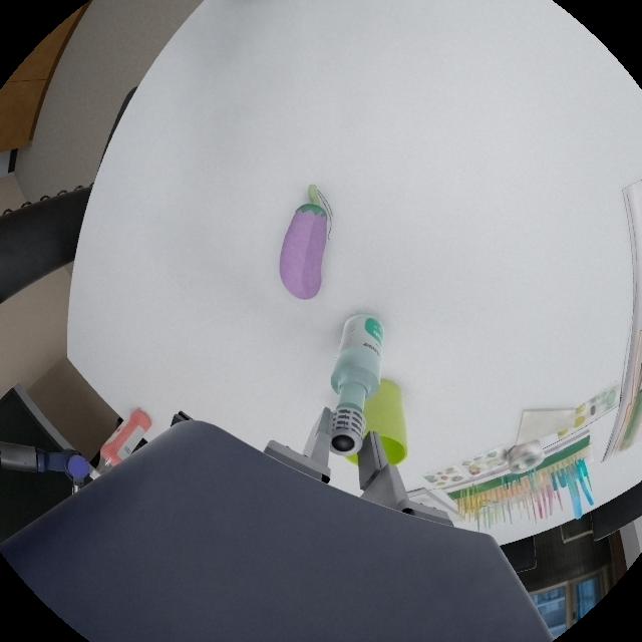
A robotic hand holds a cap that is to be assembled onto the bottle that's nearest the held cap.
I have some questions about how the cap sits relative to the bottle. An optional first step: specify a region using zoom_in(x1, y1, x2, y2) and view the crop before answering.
zoom_in(300, 370, 410, 480)
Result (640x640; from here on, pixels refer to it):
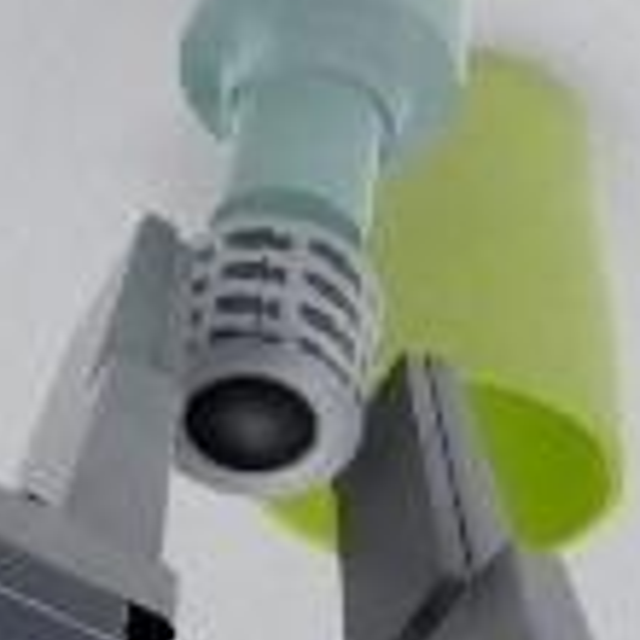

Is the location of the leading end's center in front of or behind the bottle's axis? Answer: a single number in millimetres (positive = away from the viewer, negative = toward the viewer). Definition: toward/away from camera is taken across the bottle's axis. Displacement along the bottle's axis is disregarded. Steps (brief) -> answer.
Leading end at [271, 304], bottle at [286, 240]
Gap along the axis ≈ 7.9 mm
Pushed straight on, it lands at [281, 257]
Its miss has a component of 16.9 px away from the viewer
Scale that way ≈ 4.96 px/mm
Offset = 16.9 / 4.96 = 3.4 mm
So: 3.4

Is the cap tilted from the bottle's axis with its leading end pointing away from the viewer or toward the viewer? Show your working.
If it were straight, the cap would be seen about 52° from end-on
It's seen about 38° from end-on
Its rear end leans 52 - 38 = 14° toward the viewer, so its leading end points away from the viewer
So: away
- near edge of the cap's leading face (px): [288, 217]
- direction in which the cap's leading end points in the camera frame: [0.18, -0.28, 0.94]
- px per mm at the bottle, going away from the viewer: 5.0
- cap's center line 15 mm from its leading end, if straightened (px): [251, 399]
